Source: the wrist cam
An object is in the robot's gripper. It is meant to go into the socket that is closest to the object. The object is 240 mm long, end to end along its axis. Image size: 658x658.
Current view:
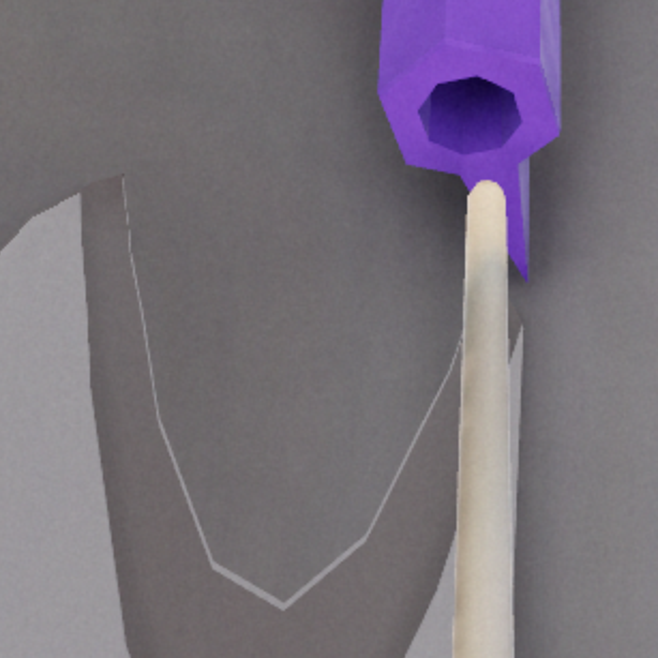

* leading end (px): (486, 188)
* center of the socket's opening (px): (470, 116)
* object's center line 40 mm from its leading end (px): (483, 621)
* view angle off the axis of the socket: 45 degrees
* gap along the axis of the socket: 5.9 mm
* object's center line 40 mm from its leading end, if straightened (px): (478, 609)
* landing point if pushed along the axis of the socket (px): (487, 134)
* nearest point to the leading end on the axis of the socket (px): (468, 171)
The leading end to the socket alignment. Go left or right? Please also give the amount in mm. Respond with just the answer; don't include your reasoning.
left, 1.5 mm
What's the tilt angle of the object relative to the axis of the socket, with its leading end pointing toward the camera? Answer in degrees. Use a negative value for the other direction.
+3
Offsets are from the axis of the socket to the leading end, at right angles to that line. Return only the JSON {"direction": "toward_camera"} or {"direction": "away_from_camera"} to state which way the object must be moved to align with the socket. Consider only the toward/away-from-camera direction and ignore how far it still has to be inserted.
{"direction": "toward_camera"}
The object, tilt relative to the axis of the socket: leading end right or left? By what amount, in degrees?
left, 1 degree
